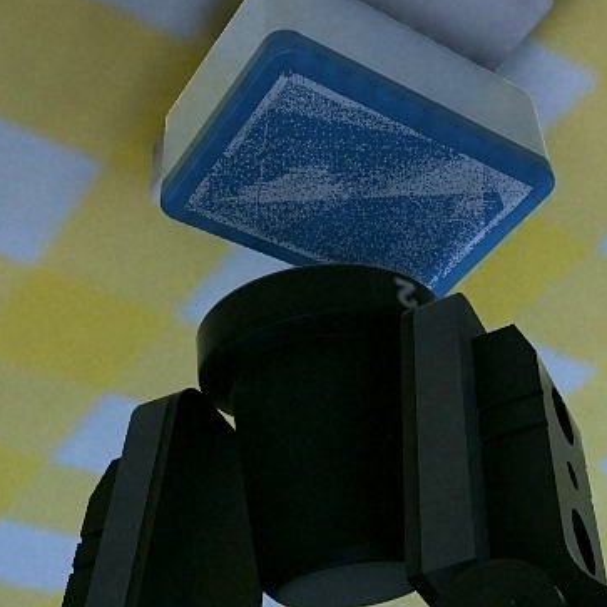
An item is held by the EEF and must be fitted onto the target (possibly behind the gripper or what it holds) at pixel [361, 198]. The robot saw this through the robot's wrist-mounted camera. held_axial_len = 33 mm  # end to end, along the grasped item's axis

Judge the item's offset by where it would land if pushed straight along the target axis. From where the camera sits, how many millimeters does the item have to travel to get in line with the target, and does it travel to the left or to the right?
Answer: 6 mm, to the right

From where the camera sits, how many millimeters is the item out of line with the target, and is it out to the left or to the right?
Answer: 6 mm, to the left

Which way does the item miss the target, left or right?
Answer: left

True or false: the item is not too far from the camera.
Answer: False

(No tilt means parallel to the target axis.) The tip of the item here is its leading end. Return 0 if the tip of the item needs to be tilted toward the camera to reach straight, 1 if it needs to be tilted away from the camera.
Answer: 1

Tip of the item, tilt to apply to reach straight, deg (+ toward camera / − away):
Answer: -10°

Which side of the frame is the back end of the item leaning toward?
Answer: Right

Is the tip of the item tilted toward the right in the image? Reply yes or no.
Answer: no
